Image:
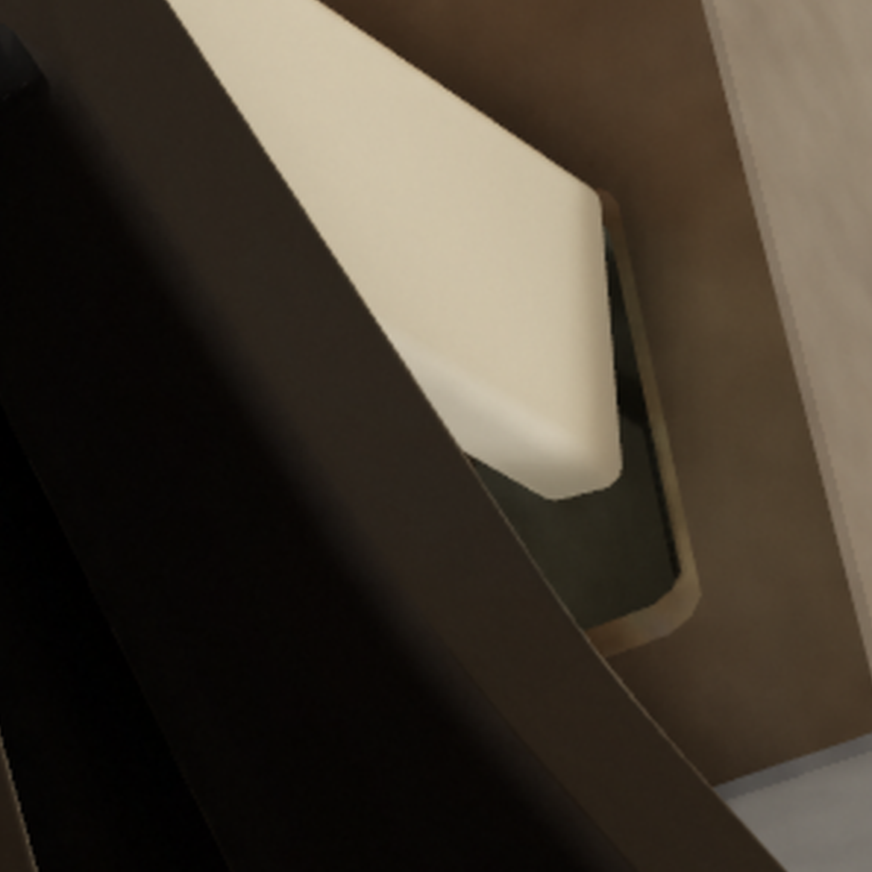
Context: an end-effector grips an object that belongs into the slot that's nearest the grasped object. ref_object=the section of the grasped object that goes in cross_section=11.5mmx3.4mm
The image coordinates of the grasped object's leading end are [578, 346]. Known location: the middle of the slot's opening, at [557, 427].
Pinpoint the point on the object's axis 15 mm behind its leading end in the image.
[326, 187]
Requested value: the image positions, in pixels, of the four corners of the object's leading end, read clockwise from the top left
[528, 214], [608, 188], [633, 489], [548, 511]
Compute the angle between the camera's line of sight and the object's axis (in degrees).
39°
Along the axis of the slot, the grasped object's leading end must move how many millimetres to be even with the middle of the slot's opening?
1.0 mm
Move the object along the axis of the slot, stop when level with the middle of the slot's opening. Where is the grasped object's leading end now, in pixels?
[593, 356]
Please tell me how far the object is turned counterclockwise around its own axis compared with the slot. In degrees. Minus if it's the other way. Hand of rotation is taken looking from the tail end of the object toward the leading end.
-8
